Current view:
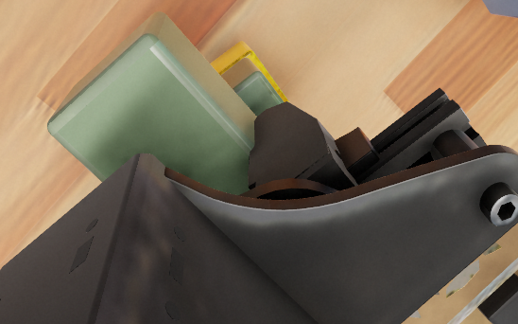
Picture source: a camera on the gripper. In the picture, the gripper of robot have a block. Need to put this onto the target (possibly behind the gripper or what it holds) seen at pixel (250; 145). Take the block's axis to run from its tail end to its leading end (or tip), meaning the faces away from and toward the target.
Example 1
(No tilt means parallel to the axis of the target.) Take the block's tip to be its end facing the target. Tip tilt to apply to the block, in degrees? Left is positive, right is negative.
+6.4°
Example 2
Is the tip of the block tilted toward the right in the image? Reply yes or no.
yes
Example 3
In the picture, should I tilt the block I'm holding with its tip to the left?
Yes
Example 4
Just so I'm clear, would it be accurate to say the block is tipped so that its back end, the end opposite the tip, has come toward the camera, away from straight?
No
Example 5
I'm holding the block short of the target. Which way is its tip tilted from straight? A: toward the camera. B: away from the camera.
A
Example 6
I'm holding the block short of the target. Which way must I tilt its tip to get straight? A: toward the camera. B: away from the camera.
B
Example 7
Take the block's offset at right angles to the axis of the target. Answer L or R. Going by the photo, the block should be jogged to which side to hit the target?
R
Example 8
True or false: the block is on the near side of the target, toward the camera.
False
